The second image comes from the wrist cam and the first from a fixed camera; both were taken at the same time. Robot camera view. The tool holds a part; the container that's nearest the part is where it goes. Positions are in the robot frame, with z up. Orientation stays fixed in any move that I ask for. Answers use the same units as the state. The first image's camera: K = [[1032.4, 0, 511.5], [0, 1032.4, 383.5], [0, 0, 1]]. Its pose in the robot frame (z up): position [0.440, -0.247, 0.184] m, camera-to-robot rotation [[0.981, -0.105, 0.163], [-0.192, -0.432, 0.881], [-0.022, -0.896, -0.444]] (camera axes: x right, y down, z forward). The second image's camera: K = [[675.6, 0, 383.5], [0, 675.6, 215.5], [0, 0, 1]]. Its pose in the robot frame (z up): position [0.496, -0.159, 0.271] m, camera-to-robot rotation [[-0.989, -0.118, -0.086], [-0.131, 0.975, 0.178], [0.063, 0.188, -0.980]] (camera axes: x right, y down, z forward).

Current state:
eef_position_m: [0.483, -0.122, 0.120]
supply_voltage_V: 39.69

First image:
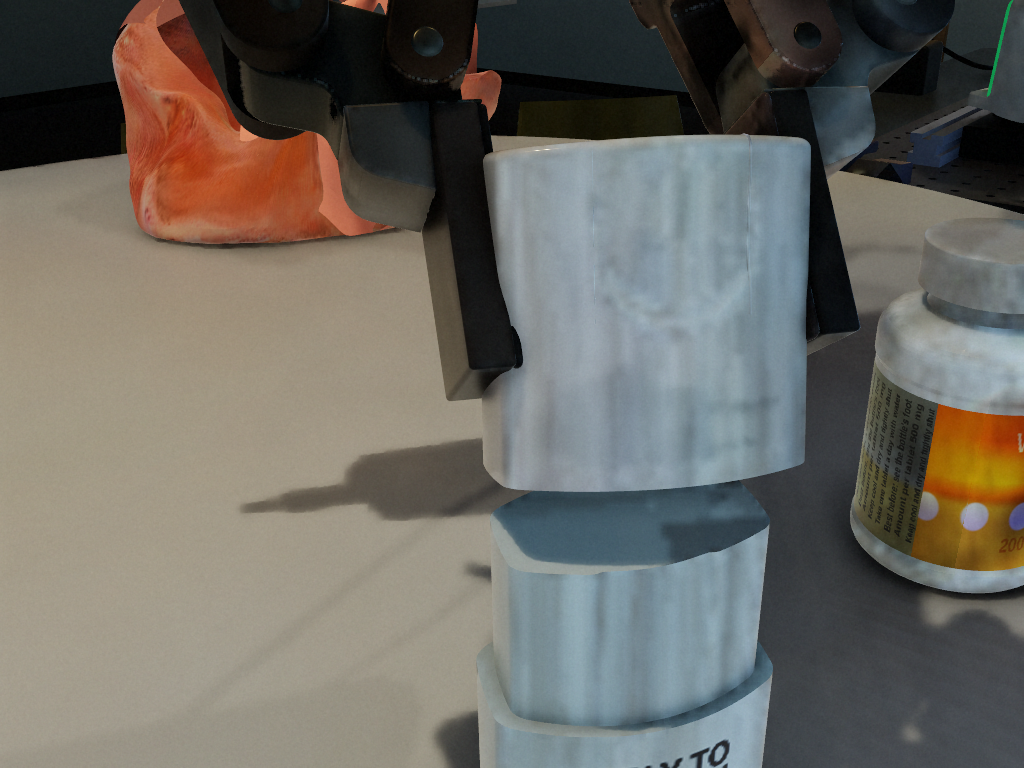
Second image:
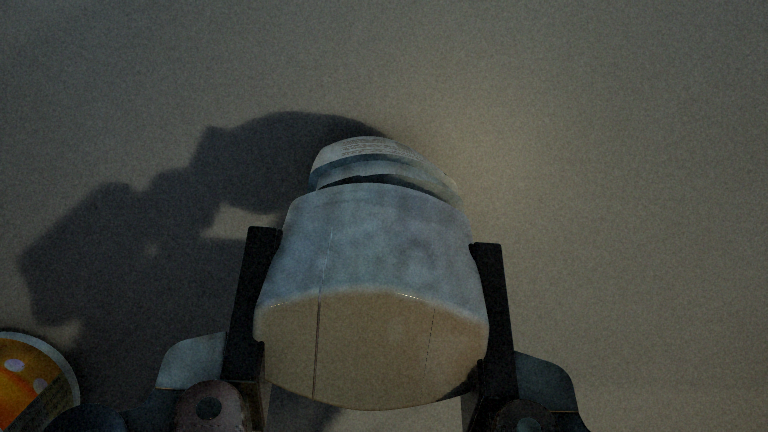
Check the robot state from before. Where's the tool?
[0.483, -0.122, 0.120]

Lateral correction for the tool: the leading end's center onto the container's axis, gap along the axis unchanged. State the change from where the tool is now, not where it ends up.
[-0.003, -0.003, 0.000]
